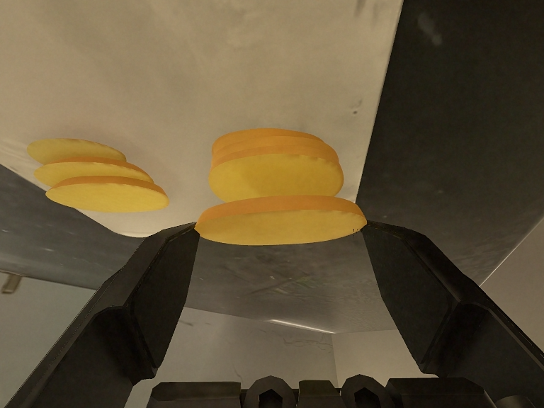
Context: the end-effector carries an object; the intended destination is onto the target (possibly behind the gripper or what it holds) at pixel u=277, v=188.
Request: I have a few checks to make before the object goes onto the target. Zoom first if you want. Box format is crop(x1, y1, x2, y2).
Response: crop(20, 0, 350, 330)
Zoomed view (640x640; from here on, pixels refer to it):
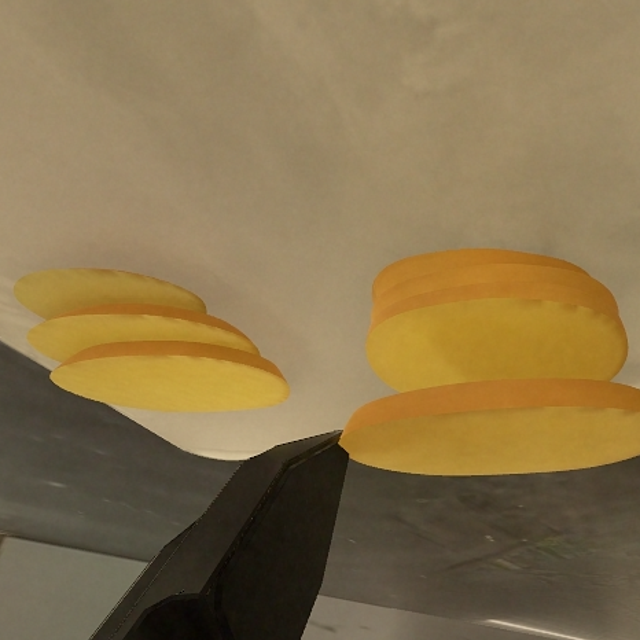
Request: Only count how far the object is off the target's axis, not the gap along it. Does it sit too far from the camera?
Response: No.
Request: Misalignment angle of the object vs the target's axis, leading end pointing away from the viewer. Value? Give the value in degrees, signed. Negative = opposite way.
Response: -10
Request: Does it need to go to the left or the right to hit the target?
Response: left
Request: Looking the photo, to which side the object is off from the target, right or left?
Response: Right
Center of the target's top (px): (498,365)
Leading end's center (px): (504,424)
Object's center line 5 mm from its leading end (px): (505,445)
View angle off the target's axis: 54 degrees
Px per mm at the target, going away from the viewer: 2.1
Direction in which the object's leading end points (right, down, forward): [-0.04, -0.93, 0.38]
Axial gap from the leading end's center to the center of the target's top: 26.2 mm
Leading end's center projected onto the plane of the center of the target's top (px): (499,334)
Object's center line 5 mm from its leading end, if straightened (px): (505,443)
